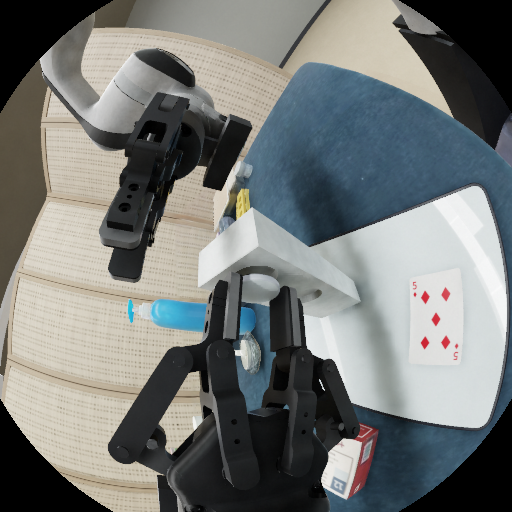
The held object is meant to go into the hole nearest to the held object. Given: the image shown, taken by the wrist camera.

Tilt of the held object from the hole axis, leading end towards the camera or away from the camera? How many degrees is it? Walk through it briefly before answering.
If it were straight, the held object would be seen about 63° from end-on
It's seen about 58° from end-on
Its back end leans 63 - 58 = 5° towards the camera, so its leading end points away from the camera
Final answer: Away, 5°

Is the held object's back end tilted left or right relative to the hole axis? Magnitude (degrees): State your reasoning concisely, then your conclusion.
Leading end at (255, 281)
10 mm back along its center line: (255, 295)
If it were straight, that would be at (257, 296)
The difference has a component of 1.5 px left
At about 1.66 px/mm, that's 1.5 / 1.66 = 0.9 mm
Its back end leans asin(0.9 / 10) = 5° that way, so its leading end points right
Final answer: Left, 5°

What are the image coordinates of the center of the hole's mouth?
(254, 278)

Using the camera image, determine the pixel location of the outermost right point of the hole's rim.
(278, 275)

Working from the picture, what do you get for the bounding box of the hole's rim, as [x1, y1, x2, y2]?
[230, 265, 277, 288]

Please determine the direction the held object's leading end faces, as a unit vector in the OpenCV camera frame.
[-0.03, -0.77, 0.64]

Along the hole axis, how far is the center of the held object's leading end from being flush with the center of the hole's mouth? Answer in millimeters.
3.3 mm

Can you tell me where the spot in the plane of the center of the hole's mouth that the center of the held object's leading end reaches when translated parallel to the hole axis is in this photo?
(254, 277)
